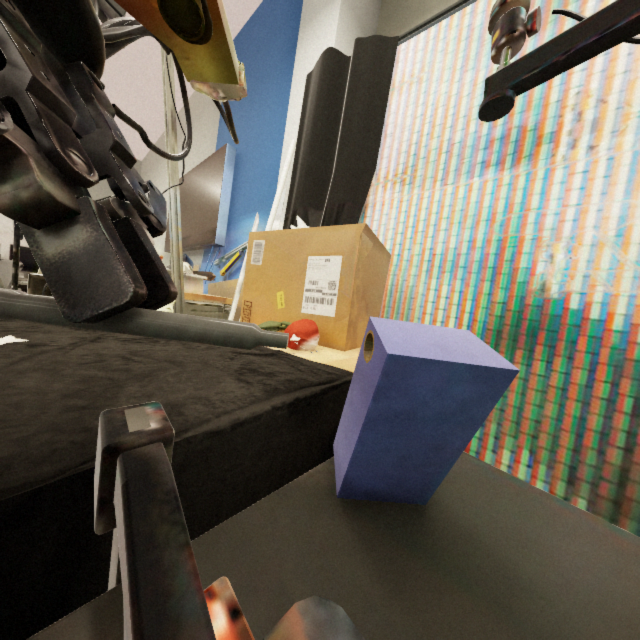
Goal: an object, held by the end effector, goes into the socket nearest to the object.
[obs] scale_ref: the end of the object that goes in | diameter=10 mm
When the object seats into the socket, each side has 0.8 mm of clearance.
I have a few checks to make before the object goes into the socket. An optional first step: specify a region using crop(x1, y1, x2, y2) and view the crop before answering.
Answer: crop(190, 200, 450, 460)
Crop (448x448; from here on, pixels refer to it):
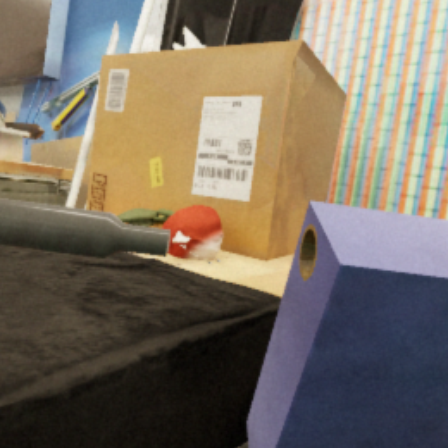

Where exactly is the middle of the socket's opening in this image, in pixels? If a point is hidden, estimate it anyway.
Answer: x=307, y=252

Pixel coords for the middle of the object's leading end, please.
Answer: x=168, y=243

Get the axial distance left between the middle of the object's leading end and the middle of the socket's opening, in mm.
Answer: 33.8 mm

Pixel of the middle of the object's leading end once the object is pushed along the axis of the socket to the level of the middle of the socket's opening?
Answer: x=317, y=262

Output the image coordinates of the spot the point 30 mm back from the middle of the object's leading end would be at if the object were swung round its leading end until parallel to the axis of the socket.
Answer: x=28, y=225

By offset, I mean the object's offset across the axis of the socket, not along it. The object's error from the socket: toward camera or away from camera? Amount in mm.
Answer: Toward camera, 7.9 mm.

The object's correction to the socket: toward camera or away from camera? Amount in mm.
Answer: Away from camera, 7.9 mm.
